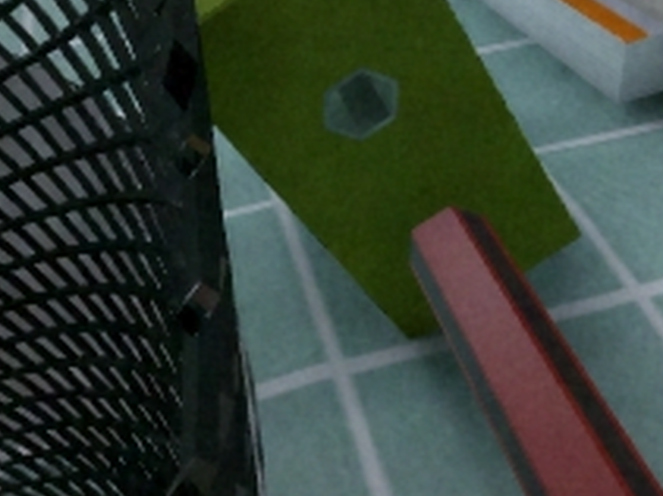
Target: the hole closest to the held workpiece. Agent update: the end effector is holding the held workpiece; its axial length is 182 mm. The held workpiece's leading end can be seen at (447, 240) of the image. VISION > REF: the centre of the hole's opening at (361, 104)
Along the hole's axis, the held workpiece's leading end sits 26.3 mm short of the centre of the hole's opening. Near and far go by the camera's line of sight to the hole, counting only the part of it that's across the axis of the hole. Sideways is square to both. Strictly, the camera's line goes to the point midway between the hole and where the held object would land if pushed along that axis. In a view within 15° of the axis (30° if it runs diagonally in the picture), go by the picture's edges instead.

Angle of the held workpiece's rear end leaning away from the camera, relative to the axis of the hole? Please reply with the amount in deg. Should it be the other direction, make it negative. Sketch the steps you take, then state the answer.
Leading end at (447, 240)
20 mm back along its center line: (551, 423)
If it were straight, that would be at (553, 424)
The difference has a component of 1.2 px toward the camera
At about 7.75 px/mm, that's 1.2 / 7.75 = 0.2 mm
Its rear end leans asin(0.2 / 20) = 1° that way, so its leading end points away from the camera
Final answer: -1
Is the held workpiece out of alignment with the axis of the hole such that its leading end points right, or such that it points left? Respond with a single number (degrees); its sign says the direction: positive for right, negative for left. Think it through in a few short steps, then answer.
Leading end at (447, 240)
20 mm back along its center line: (551, 423)
If it were straight, that would be at (553, 424)
The difference has a component of 1.3 px left
At about 14.22 px/mm, that's 1.3 / 14.22 = 0.1 mm
Its rear end leans asin(0.1 / 20) = 0° that way
Final answer: 0
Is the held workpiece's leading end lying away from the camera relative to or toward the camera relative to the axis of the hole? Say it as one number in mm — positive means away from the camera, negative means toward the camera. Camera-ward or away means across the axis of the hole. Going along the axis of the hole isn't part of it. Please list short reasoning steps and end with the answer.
Leading end at (447, 240), hole at (361, 104)
Gap along the axis ≈ 26.3 mm
Pushed straight in, it lands at (361, 93)
Its miss has a component of 9.8 px toward the camera
Scale that way ≈ 6.97 px/mm
Offset = 9.8 / 6.97 = 1.4 mm
Final answer: -1.4
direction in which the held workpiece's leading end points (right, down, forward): [-0.27, -0.51, 0.82]
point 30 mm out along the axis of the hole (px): (461, 281)
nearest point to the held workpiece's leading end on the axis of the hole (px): (445, 253)
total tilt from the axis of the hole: 1 degree
